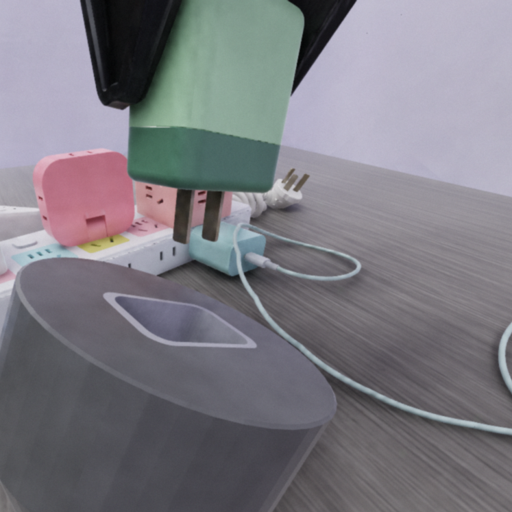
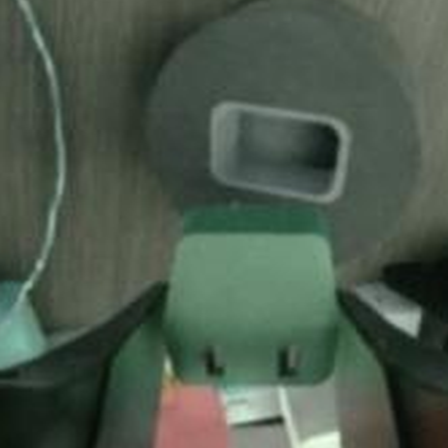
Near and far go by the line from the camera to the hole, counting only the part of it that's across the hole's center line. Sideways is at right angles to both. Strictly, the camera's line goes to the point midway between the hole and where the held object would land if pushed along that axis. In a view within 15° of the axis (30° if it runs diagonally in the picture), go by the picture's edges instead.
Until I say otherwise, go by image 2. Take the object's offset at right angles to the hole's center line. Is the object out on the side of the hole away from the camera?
Yes
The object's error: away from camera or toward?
Away from the camera.
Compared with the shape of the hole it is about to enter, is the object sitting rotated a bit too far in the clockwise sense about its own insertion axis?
No
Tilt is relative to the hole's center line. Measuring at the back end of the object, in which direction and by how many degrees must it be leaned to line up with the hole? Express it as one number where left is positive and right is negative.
+17°
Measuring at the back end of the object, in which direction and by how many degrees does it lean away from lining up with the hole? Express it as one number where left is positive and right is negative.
-17°
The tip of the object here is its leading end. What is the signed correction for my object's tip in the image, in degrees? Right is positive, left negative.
17°
